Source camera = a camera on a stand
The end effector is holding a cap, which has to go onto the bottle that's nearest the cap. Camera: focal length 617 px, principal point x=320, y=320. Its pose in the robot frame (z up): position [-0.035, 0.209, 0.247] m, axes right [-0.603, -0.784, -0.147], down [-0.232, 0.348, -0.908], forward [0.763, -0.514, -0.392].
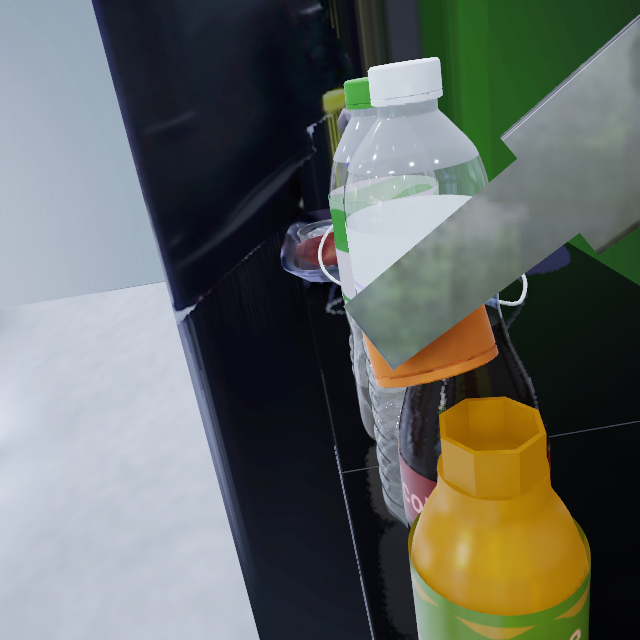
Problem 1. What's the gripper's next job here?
Swing the cap's top 11.8° to the right and 18.6° toward the viewer, pivoting on its bottom. Move the cap 12.5 mm to the right and 8.8 mm toward the viewer. Then push it straight on.

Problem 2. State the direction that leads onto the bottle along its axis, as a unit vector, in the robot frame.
[0.00, 0.00, -1.00]

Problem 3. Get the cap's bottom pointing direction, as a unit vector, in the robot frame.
[-0.36, 0.09, -0.93]

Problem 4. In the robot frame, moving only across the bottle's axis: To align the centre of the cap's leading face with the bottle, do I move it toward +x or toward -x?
-x
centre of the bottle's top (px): x=490, y=423
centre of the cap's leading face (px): x=436, y=369
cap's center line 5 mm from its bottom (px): x=431, y=351
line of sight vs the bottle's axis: 56.2°
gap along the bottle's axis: 11.3 mm
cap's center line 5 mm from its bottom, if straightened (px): x=435, y=352
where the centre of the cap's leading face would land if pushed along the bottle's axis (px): x=439, y=406
